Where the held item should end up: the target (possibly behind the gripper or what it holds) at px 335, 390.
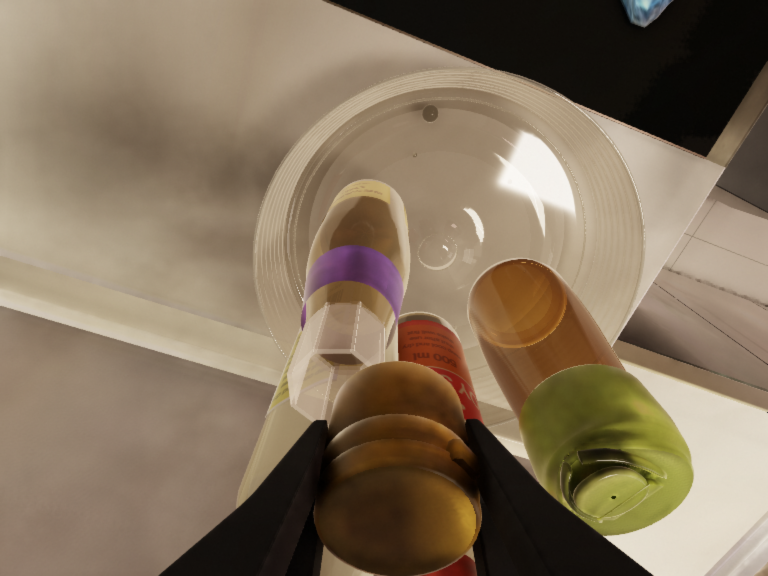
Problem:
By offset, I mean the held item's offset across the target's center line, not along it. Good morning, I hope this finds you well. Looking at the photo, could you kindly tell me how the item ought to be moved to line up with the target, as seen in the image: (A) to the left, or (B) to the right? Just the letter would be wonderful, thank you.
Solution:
A

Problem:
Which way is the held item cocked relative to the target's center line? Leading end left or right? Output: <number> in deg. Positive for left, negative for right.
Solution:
-0.6

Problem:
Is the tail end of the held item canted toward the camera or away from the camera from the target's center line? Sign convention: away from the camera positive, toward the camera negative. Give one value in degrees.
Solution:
0.5

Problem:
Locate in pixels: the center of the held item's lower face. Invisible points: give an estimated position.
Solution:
(397, 413)

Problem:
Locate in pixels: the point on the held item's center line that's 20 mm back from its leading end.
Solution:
(397, 473)

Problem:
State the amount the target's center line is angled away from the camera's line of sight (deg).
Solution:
37.0°

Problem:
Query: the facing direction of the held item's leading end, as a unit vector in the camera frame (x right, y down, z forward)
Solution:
[0.03, -0.41, 0.91]

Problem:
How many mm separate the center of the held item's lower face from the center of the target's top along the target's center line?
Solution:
7.9 mm

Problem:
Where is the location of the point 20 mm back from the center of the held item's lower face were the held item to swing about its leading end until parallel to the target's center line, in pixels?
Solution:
(398, 472)

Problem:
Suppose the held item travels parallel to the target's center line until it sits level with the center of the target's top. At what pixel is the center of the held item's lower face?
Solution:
(396, 395)

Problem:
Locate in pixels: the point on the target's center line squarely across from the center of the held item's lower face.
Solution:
(332, 408)
